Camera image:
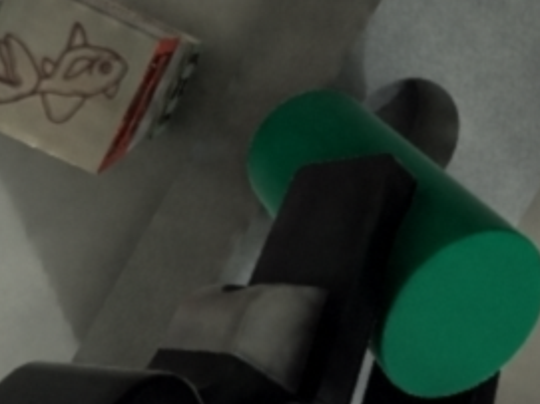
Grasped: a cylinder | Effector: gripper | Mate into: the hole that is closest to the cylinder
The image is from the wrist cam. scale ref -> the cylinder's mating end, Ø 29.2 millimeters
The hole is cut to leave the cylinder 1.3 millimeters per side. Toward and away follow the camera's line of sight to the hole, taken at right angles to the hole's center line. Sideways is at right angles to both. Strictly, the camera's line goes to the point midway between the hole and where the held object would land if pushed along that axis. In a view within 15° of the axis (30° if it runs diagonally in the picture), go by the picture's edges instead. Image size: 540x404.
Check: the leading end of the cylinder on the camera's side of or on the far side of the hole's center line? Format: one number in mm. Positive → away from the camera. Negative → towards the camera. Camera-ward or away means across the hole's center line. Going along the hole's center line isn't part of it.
-18
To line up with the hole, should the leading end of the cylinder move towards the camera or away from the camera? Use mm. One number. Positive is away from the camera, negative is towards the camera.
18
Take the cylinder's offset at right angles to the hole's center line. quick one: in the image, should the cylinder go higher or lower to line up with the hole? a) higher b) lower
a
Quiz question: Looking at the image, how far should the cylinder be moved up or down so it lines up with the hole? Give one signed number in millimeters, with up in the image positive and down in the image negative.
+14 mm
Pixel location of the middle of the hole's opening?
(400, 143)
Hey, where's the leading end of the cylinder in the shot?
(311, 152)
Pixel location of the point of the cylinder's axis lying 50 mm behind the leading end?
(430, 284)
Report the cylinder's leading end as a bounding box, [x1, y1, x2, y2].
[246, 88, 372, 212]
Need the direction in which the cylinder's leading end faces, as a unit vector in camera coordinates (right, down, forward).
[-0.41, -0.34, 0.85]
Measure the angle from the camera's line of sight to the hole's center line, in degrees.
39°
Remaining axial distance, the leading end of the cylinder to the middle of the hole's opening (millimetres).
2 mm
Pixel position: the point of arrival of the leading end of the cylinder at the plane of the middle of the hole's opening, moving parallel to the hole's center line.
(308, 148)
